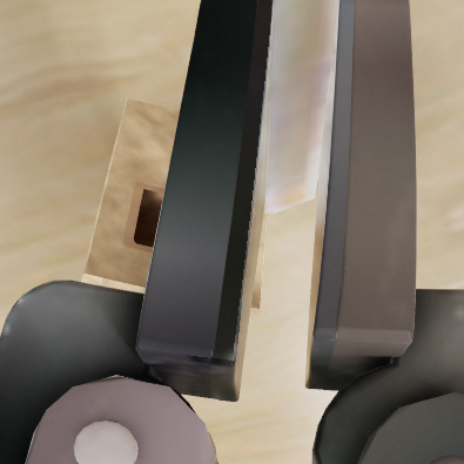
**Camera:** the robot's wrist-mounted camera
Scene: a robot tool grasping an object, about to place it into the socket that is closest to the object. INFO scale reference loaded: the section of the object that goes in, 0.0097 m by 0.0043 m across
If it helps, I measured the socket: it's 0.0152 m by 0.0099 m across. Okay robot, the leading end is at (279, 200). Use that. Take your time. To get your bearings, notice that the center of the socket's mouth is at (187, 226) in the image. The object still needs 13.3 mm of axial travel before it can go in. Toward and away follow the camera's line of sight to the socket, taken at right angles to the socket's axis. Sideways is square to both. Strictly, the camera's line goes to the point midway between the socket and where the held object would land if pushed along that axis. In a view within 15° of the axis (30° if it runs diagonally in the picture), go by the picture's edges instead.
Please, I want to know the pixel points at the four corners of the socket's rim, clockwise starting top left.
(143, 188), (238, 209), (233, 263), (132, 242)

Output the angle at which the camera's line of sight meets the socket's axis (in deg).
29°

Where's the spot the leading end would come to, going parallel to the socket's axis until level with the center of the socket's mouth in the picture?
(255, 239)

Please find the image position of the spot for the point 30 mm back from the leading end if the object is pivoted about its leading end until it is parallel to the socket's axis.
(353, 70)

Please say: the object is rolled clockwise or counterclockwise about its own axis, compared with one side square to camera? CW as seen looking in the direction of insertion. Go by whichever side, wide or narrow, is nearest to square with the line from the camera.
Counterclockwise

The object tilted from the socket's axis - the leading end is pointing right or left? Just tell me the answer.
Right

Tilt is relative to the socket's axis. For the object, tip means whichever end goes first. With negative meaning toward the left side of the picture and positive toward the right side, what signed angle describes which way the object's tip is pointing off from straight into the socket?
+14°

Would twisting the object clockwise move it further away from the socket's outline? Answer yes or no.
No

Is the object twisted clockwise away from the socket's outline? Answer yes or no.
No

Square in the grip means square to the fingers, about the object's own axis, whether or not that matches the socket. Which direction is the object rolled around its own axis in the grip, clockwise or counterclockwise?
Counterclockwise

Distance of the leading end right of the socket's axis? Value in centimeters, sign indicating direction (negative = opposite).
1.01

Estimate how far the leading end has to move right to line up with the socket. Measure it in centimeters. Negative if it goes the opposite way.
-1.01
